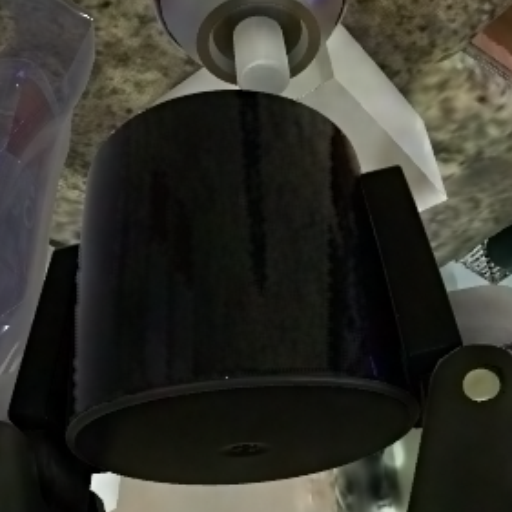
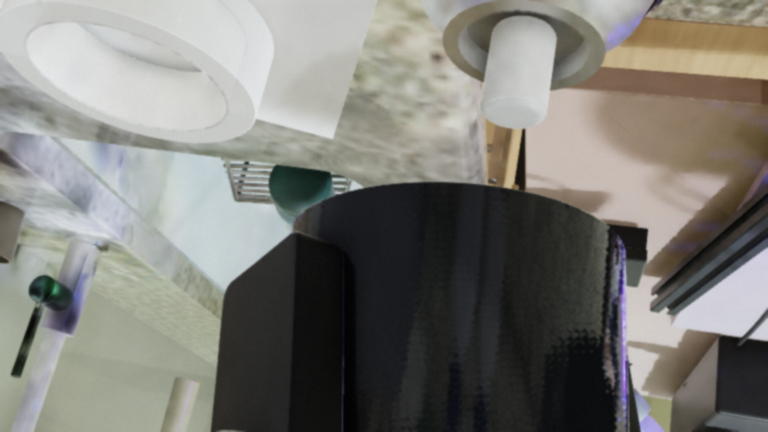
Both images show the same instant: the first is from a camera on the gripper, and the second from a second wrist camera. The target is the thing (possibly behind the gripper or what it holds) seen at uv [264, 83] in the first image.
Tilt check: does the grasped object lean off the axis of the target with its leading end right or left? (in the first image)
left

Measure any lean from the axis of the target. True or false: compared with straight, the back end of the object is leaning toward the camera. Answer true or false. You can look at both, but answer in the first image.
true

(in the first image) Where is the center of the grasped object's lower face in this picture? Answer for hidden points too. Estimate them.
(224, 198)

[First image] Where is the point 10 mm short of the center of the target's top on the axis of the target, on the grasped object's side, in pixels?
(267, 116)

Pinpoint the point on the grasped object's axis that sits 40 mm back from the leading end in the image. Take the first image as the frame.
(241, 401)

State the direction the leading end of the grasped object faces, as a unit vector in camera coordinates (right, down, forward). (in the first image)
[-0.06, -0.77, 0.64]

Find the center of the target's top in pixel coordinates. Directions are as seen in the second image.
(511, 115)

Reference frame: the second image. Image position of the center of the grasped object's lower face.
(453, 254)

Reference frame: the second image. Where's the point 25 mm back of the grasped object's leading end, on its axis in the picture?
(443, 415)

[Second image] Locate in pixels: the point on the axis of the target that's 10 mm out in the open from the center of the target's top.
(503, 165)

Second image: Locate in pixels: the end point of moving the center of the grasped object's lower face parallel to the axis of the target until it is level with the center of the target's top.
(482, 88)

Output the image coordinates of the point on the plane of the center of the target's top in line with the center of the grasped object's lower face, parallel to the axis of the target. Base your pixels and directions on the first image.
(219, 84)
